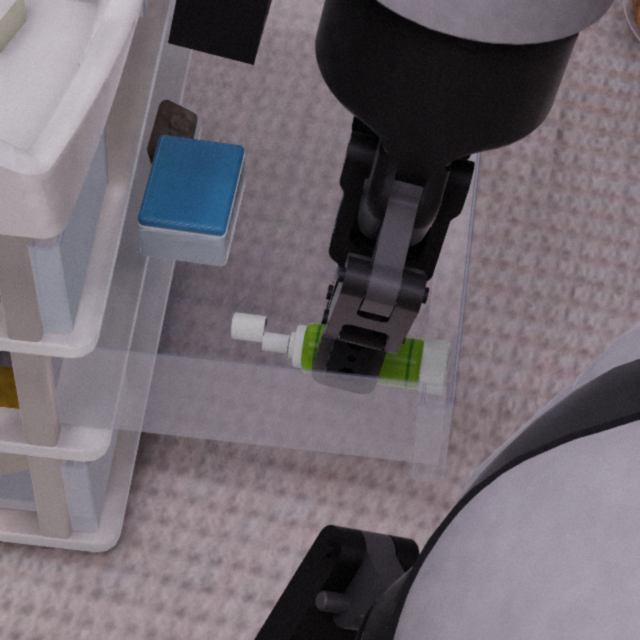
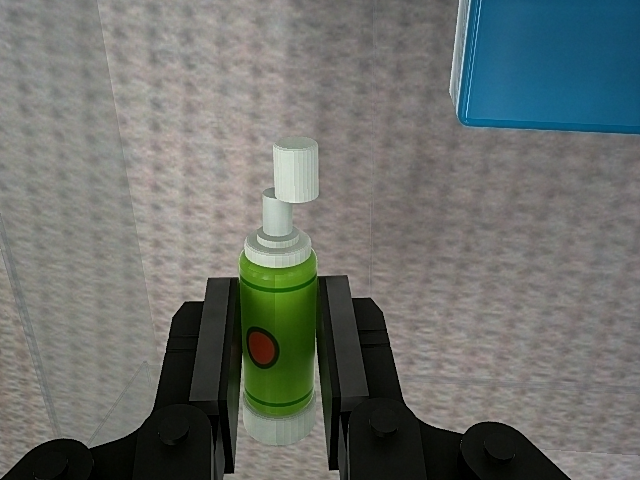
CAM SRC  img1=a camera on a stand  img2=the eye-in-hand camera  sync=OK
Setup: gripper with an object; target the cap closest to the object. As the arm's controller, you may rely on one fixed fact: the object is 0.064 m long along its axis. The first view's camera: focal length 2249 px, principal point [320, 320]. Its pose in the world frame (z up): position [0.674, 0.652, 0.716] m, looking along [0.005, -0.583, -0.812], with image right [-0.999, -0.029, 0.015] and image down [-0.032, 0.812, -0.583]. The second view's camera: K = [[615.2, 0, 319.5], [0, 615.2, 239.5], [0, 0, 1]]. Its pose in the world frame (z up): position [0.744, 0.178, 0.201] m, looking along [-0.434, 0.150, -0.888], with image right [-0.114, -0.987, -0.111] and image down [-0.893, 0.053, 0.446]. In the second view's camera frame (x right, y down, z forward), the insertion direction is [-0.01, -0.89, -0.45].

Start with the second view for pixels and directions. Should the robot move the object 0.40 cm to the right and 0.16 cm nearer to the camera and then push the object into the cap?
Yes. It's already straight, so go ahead.
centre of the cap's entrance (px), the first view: [264, 329]
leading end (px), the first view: [263, 340]
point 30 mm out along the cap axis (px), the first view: [350, 339]
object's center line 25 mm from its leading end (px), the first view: [335, 351]
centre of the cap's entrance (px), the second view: [296, 194]
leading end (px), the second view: [277, 192]
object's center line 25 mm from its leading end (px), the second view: [278, 292]
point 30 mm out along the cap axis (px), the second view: [299, 313]
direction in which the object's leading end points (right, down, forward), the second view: [0.02, -0.89, -0.46]
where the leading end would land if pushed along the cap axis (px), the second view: [277, 191]
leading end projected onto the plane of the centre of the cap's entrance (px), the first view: [263, 340]
